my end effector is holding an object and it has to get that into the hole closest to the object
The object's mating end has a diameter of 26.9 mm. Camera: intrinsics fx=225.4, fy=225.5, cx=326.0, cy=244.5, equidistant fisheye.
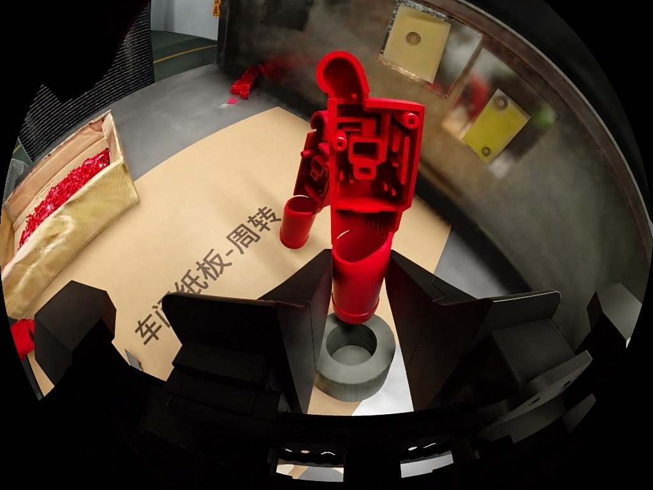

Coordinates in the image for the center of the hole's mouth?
(351, 342)
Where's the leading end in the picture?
(354, 305)
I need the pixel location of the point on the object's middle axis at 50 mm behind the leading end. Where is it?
(361, 240)
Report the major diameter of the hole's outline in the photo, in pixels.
51 px
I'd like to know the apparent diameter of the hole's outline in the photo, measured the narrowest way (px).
43 px
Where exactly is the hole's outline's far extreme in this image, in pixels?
(351, 322)
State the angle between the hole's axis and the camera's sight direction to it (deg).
30°
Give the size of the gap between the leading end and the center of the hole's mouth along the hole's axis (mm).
11 mm
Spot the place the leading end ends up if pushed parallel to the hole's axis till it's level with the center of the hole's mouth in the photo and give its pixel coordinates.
(354, 316)
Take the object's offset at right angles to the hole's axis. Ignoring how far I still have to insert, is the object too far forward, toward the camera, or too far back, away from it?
It's too far back.
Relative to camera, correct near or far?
Near
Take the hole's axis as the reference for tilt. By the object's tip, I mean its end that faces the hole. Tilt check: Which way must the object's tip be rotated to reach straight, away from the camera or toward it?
The tip must be rotated 6° toward the camera.
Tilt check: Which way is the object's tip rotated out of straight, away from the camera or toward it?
The tip is rotated 6° away from the camera.
